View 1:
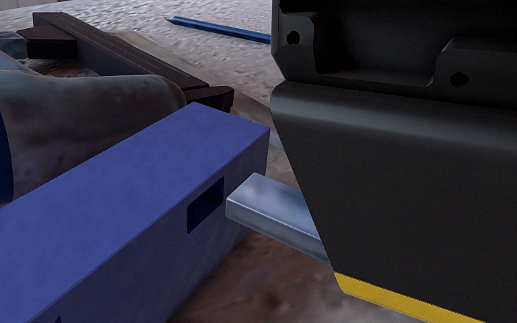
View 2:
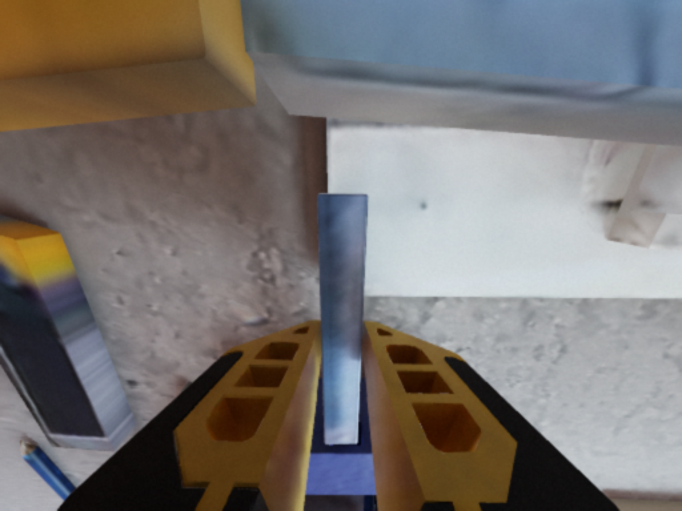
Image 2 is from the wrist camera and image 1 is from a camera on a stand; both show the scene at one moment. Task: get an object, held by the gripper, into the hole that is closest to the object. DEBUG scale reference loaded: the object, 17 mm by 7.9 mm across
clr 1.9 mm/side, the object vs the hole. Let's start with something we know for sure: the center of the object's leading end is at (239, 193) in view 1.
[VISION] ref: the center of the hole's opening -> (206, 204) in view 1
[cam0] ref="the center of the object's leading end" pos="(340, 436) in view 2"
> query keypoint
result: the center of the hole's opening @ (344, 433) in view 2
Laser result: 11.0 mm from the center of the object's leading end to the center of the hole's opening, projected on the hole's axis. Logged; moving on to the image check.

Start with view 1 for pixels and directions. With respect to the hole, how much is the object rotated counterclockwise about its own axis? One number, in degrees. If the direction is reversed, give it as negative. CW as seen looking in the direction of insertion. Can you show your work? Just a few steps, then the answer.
Across its leading end, its midline runs from (239, 203) to (240, 183)
Matched to the hole, that would run from (238, 203) to (240, 183)
So it's rolled about 1° counterclockwise
=> 1
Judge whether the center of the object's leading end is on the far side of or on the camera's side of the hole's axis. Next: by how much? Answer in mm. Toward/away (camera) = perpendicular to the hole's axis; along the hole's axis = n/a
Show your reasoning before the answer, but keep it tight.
View 1: leading end at (239, 193), hole at (206, 204)
View 2: leading end at (340, 436), hole at (344, 433)
Let g be the gap along the axis, d the offset away from view 1's camera, and s the offset downward in view 1
s ≈ -7.3 mm
In view 1 it looks 8.1 mm out along the axis: 0.9 g + 0.44 d + 0.01 s = 8.1
In view 2 it looks -2.0 mm across the axis (right is positive): -0.75 d + 0.66 s = -2.0
Solving: g = 10.9 mm, d = -3.8 mm
=> Camera's side, 3.8 mm
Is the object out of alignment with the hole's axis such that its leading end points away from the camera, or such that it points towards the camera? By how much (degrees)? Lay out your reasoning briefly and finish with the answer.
If it were straight, the object would be seen about 67° from end-on
It's seen about 67° from end-on
Its tail end leans 67 - 67 = 0°
=> 0°
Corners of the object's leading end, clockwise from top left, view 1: (224, 197), (254, 170), (252, 189), (224, 217)
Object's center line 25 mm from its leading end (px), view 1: (312, 224)
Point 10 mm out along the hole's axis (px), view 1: (232, 215)
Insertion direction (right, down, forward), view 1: [-0.87, -0.33, 0.38]
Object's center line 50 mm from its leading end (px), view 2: (341, 360)
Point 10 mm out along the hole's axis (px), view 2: (344, 421)
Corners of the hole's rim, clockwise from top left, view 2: (327, 422), (361, 422), (363, 445), (325, 445)
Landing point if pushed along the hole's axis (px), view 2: (340, 449)
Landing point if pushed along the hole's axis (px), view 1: (210, 181)
